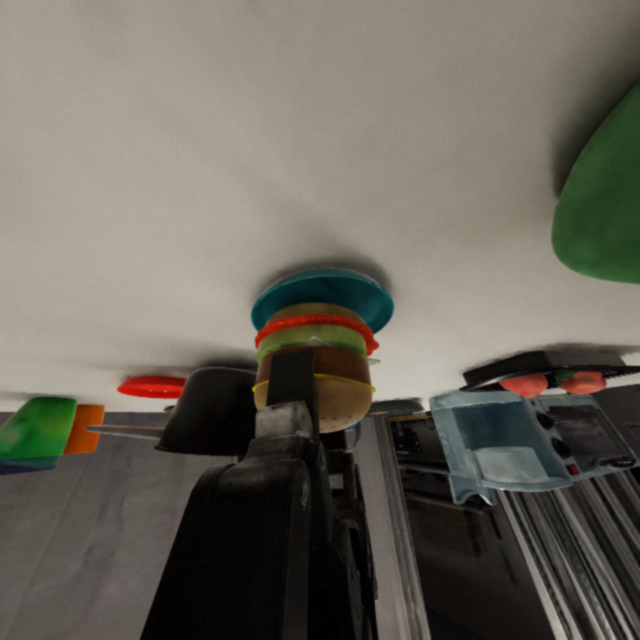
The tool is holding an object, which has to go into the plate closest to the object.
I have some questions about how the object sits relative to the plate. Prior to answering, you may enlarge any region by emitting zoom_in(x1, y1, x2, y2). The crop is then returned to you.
zoom_in(170, 200, 430, 460)
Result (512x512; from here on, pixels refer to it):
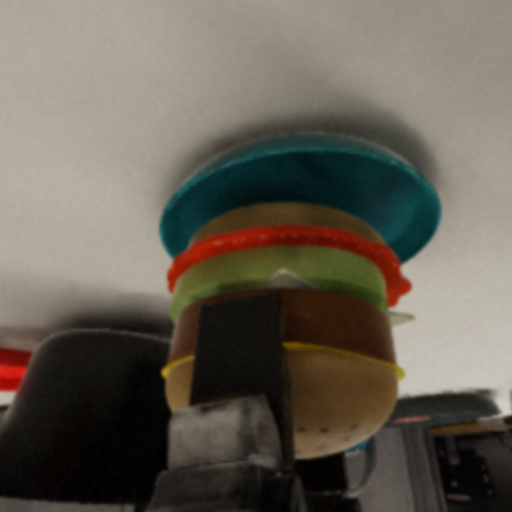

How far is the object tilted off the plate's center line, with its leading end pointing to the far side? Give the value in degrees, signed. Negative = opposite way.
2.4

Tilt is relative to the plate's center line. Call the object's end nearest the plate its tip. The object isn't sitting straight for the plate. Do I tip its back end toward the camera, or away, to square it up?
Away

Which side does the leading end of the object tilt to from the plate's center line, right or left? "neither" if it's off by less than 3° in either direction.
Right

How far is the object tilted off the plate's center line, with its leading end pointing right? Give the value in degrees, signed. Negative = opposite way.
5.1
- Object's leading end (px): (290, 258)
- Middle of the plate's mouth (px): (301, 242)
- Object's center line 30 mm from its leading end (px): (287, 339)
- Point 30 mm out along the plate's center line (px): (308, 322)
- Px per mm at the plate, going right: 2.7
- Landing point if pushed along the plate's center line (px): (289, 245)
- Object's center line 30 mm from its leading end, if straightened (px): (296, 340)
